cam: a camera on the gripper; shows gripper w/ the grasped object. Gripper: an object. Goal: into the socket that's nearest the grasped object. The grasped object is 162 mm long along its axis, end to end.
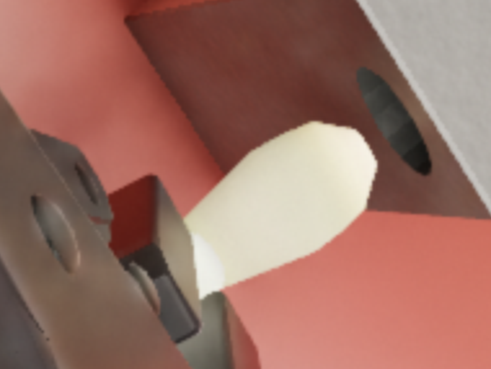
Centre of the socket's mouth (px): (394, 121)
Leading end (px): (365, 148)
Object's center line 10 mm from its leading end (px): (274, 207)
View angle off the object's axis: 77°
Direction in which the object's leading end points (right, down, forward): [0.84, -0.54, 0.10]
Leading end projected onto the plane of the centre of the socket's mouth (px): (395, 124)

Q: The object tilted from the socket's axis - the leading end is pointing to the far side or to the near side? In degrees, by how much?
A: 9° to the near side

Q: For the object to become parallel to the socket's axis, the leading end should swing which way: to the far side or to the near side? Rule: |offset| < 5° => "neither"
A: Far side

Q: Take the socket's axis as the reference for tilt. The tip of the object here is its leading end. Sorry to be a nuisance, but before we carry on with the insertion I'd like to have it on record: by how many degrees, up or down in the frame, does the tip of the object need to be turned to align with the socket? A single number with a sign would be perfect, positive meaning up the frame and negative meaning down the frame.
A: +5°

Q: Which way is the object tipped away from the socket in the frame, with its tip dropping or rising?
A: dropping

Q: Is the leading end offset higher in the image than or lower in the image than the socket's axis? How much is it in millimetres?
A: 0 mm
